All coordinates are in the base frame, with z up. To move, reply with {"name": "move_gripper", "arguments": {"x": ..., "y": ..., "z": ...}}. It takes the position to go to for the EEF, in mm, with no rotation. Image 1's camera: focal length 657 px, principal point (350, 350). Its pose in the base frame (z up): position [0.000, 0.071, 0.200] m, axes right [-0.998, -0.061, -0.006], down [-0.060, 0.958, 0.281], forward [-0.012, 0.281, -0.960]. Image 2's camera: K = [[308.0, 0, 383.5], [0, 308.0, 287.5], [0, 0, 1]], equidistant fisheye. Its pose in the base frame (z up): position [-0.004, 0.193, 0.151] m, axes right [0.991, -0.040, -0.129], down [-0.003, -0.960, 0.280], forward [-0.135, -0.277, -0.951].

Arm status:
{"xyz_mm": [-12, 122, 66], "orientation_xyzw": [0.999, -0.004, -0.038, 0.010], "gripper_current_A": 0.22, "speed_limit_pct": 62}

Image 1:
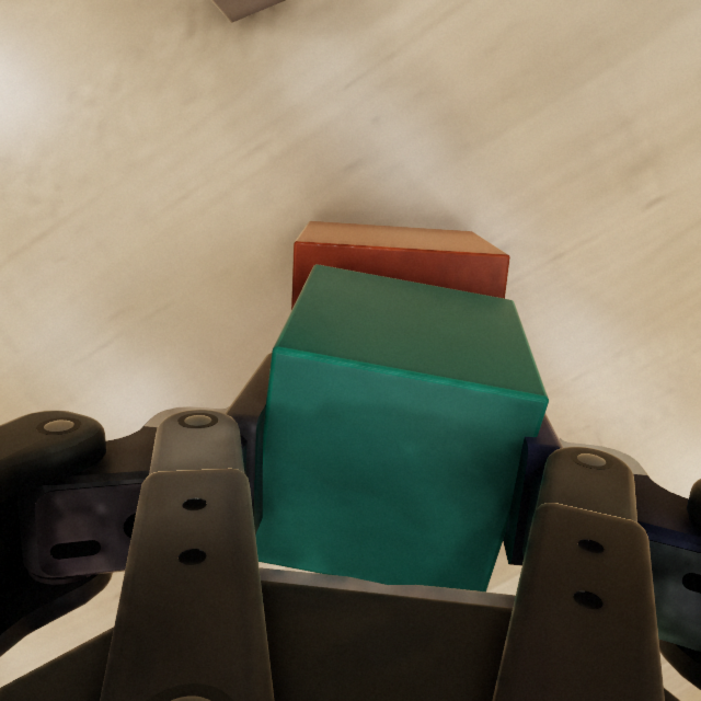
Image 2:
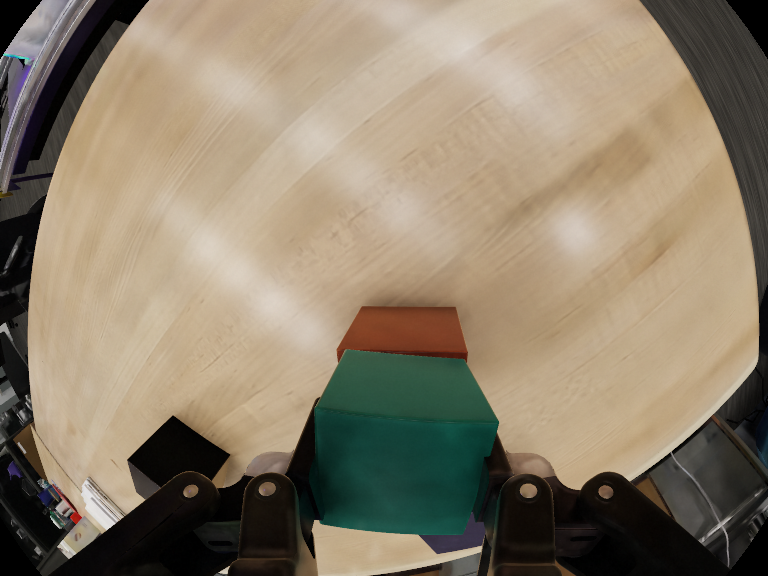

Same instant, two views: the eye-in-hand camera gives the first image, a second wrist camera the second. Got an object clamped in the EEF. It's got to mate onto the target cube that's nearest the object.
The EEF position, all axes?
[-12, 122, 66]
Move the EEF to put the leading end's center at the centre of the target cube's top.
{"name": "move_gripper", "arguments": {"x": -12, "y": 119, "z": 61}}
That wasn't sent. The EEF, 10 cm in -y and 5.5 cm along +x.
{"name": "move_gripper", "arguments": {"x": 43, "y": 22, "z": 66}}
